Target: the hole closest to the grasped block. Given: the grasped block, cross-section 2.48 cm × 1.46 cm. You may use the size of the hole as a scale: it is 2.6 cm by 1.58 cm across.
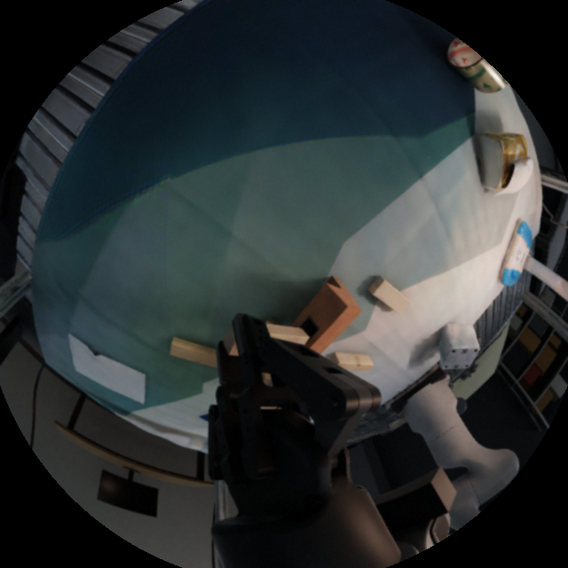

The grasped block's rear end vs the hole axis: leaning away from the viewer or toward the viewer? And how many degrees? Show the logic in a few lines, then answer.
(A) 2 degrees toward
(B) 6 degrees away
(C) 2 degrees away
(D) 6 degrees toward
Leading end at (299, 342)
50 mm back along its center line: (258, 339)
If it were straight, that would be at (259, 342)
The difference has a component of 1.7 px away from the viewer
At about 0.8 px/mm, that's 1.7 / 0.8 = 2.1 mm
Its rear end leans asin(2.1 / 50) = 2° that way, so its leading end points toward the viewer
Final answer: C
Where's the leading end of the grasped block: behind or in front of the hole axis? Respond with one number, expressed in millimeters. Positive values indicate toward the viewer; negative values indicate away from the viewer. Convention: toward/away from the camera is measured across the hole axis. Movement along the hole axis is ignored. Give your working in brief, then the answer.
Leading end at (299, 342), hole at (304, 332)
Gap along the axis ≈ 4.2 mm
Pushed straight in, it lands at (301, 342)
Its miss has a component of 3.1 px away from the viewer
Scale that way ≈ 0.8 px/mm
Offset = 3.1 / 0.8 = 3.9 mm
Final answer: -3.9
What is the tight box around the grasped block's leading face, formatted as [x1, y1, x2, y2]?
[288, 327, 310, 356]
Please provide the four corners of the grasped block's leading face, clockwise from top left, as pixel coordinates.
(301, 327), (310, 337), (296, 356), (288, 346)
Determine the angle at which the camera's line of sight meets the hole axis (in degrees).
37 degrees
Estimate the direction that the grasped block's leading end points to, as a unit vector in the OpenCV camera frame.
[0.71, 0.23, 0.66]
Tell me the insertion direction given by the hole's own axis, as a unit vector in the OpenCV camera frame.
[0.68, 0.20, 0.70]
